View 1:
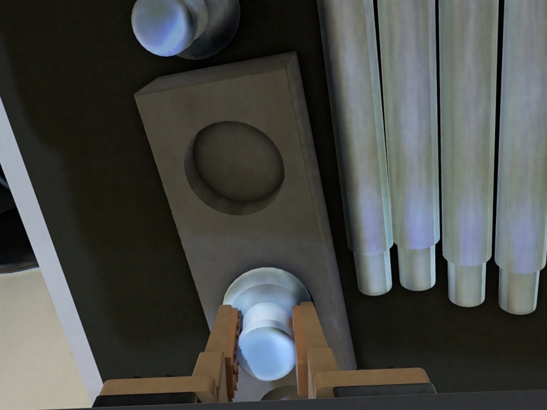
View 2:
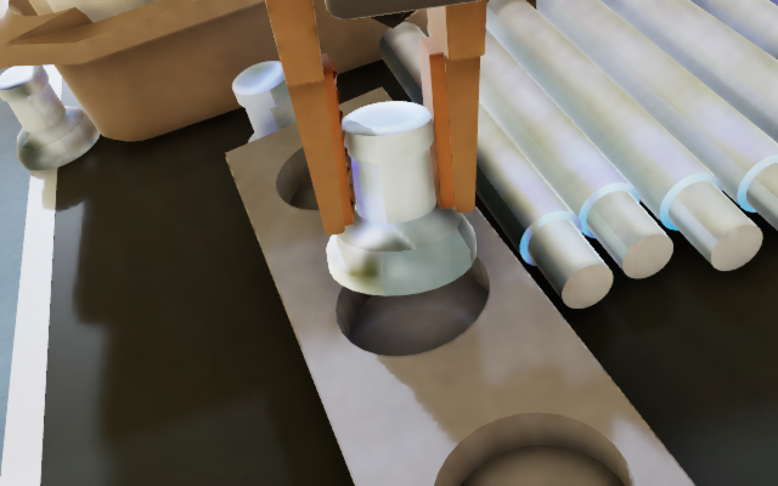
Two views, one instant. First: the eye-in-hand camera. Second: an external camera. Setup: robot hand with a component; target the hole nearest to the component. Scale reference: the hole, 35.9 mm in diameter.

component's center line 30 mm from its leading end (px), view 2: (387, 132)

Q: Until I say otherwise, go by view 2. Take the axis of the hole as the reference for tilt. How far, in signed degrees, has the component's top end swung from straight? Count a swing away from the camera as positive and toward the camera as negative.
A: +12°
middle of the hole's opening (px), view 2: (411, 294)
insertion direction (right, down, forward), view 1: [0.16, -0.45, 0.88]
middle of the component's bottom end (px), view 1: (267, 309)
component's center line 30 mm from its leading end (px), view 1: (267, 349)
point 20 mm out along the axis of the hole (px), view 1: (260, 340)
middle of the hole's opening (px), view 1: (269, 306)
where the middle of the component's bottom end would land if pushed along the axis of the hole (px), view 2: (410, 280)
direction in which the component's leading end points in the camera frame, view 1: [-0.01, -0.25, 0.97]
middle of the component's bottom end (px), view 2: (402, 256)
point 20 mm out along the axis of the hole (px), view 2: (389, 230)
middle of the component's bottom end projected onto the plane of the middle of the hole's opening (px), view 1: (270, 297)
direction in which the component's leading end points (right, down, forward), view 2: [0.11, 0.88, 0.47]

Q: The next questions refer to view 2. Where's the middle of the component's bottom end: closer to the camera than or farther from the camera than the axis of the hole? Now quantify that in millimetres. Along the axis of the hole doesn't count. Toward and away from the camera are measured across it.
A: farther, 4.8 mm

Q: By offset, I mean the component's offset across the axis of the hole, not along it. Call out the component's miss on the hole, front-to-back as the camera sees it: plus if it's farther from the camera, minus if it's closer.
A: +4.8 mm

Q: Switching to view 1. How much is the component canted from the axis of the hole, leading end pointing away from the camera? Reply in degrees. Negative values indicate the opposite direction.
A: 14
